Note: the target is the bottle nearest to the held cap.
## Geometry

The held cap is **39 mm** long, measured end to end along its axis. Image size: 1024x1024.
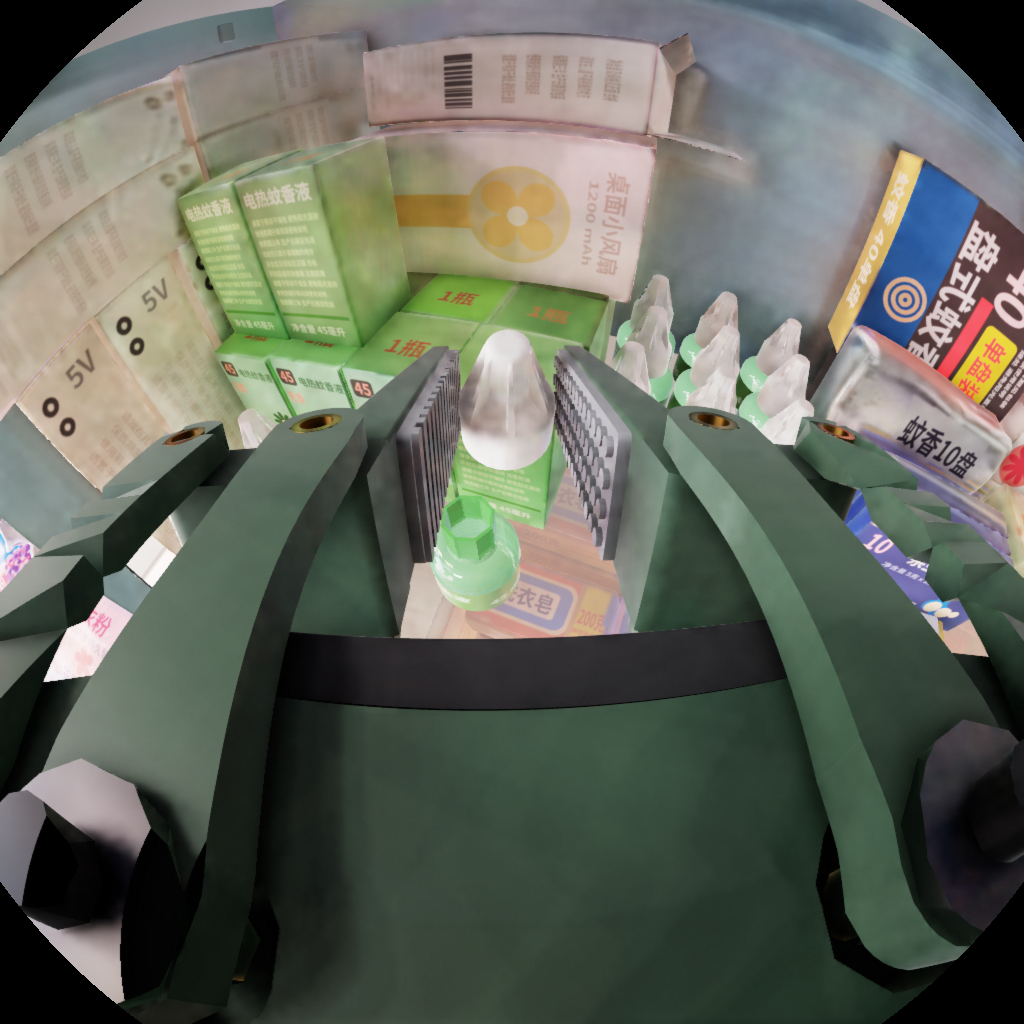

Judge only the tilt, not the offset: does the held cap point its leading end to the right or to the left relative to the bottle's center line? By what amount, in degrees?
0°
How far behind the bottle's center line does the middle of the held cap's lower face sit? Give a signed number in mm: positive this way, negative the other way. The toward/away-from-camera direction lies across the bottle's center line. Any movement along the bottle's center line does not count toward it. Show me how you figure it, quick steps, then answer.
Leading end at [506, 429], bottle at [467, 517]
Gap along the axis ≈ 45.2 mm
Pushed straight on, it lands at [509, 509]
Its miss has a component of 3.5 px away from the viewer
Scale that way ≈ 2.23 px/mm
Offset = 3.5 / 2.23 = 1.6 mm
=> 1.6
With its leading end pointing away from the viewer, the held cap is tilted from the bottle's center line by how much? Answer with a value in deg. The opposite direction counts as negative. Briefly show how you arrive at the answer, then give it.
If it were straight, the held cap would be seen about 42° from end-on
It's seen about 30° from end-on
Its upper end leans 42 - 30 = 12° toward the viewer, so its leading end points away from the viewer
=> 12
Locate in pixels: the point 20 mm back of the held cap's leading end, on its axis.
[507, 391]
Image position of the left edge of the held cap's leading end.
[461, 434]
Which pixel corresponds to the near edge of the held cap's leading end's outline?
[512, 470]
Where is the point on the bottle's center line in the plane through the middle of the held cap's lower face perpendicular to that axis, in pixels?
[453, 439]
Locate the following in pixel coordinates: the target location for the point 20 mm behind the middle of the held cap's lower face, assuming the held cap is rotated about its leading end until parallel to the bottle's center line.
[505, 379]
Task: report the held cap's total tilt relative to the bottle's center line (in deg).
13°
